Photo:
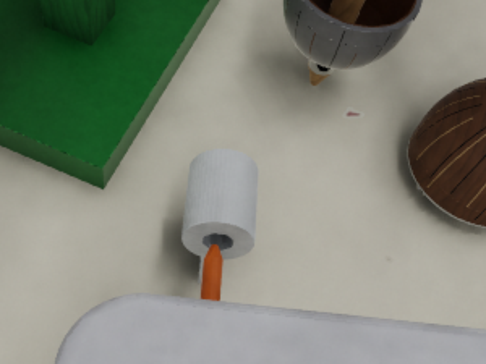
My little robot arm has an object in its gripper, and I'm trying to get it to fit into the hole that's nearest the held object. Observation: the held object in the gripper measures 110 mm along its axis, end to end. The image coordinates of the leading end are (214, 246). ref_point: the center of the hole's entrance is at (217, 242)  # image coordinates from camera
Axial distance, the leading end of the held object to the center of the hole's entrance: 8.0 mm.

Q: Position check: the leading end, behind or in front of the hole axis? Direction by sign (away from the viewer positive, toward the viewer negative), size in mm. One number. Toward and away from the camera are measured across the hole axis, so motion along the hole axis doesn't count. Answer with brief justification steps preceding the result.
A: Leading end at (214, 246), hole at (217, 242)
Gap along the axis ≈ 8.0 mm
Pushed straight in, it lands at (216, 226)
Its miss has a component of 15.3 px toward the viewer
Scale that way ≈ 1.45 px/mm
Offset = 15.3 / 1.45 = 10.6 mm
Answer: -10.6

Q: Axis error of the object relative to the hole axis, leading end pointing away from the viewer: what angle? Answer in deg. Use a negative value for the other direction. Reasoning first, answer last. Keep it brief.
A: If it were straight, the object would be seen about 60° from end-on
It's seen about 60° from end-on
Its back end leans 60 - 60 = 0°
Answer: 0

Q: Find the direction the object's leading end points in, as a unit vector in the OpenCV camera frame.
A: [0.09, -0.91, 0.40]

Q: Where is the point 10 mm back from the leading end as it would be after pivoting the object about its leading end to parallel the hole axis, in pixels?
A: (212, 271)

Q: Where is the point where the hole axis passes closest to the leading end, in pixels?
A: (216, 260)

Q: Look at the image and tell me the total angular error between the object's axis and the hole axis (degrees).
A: 0
